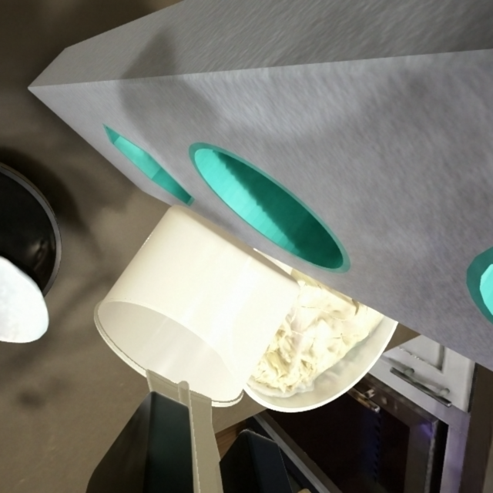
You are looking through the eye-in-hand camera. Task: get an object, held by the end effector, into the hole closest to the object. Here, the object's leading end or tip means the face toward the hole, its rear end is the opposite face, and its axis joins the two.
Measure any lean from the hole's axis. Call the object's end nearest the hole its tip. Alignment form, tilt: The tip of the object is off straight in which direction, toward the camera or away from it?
The tip is off straight by 11° toward the camera.
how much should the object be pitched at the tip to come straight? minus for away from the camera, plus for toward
-11°
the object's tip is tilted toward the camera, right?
yes
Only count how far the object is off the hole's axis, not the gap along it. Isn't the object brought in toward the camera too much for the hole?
No
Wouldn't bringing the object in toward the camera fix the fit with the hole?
Yes
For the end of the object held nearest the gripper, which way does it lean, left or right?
right
